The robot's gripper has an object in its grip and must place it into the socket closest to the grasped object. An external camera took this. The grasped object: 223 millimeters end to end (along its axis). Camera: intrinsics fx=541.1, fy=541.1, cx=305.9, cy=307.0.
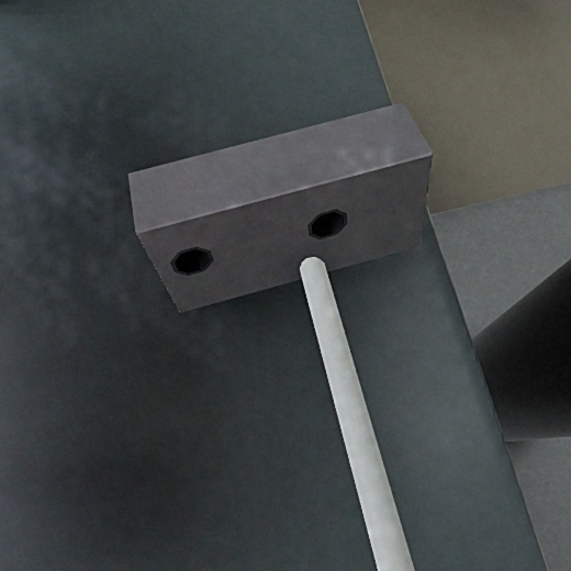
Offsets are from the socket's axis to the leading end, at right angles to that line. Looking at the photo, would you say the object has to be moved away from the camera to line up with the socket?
Yes
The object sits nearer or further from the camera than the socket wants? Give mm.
Nearer, 4 mm.
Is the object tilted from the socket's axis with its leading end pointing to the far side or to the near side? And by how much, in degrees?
Far side, 0.6 deg
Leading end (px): [309, 260]
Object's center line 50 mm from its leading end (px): [381, 456]
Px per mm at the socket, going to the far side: 2.5
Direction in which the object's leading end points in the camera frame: [-0.27, -0.79, 0.55]
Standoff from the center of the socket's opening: 12 mm
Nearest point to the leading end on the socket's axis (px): [341, 260]
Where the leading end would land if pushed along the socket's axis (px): [296, 224]
